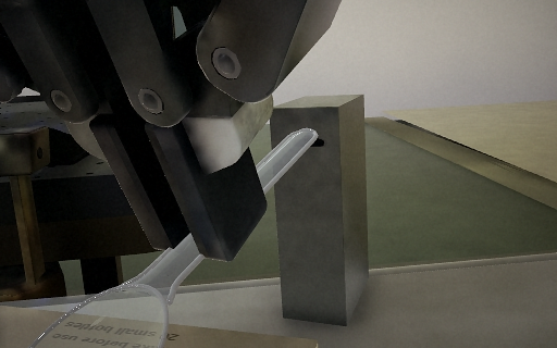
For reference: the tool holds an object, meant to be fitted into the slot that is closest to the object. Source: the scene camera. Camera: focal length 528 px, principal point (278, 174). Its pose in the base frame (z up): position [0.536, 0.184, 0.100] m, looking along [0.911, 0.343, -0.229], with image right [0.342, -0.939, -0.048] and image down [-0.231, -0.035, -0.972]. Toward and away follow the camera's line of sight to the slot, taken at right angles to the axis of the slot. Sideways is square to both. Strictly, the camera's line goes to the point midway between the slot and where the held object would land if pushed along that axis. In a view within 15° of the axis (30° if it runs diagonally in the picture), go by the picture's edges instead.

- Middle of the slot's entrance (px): (308, 142)
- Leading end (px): (307, 130)
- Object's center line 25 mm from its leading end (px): (271, 167)
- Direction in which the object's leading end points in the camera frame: [0.47, -0.49, 0.73]
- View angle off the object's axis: 37°
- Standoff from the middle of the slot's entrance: 0.87 cm
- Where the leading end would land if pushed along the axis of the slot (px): (315, 126)

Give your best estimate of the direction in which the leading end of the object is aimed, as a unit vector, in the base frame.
[0.94, -0.17, 0.29]

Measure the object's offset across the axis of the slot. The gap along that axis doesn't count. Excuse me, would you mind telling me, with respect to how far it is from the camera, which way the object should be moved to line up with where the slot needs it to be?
Farther from the camera

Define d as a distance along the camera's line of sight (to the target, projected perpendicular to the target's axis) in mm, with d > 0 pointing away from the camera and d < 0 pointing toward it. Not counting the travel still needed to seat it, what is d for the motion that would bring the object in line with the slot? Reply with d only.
5.0

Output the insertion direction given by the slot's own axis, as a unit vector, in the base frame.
[1.00, 0.00, 0.00]

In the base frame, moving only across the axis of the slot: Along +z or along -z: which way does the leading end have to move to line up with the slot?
-z

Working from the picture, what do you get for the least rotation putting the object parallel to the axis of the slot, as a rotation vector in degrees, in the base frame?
[0, 17, 10]

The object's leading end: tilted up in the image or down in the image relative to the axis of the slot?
Up

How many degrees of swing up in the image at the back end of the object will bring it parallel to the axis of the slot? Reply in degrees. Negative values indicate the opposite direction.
+10

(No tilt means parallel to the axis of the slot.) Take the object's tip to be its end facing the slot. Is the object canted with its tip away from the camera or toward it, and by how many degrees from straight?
Tip toward the camera, 17°
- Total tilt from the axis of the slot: 20°
